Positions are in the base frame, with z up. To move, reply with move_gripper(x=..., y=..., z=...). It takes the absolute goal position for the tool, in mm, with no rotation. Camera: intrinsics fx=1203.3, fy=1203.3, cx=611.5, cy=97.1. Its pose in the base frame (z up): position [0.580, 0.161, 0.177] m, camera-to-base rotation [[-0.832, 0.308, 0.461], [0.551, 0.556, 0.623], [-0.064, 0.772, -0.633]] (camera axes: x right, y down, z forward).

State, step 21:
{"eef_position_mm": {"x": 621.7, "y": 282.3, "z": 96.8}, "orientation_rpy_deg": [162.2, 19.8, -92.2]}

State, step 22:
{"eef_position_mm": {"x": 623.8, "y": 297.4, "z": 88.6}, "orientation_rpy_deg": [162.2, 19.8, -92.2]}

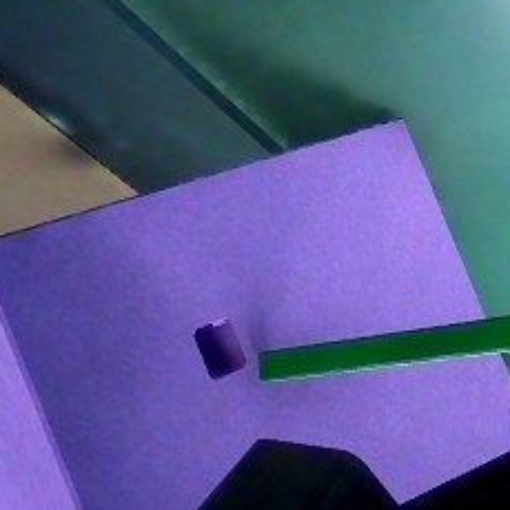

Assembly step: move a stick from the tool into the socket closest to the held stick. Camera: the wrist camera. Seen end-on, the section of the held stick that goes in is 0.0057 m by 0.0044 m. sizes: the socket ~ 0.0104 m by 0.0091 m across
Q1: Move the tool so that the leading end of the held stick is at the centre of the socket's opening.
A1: move_gripper(x=627.4, y=288.5, z=88.1)
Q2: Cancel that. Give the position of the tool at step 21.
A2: {"x": 621.7, "y": 282.3, "z": 96.8}
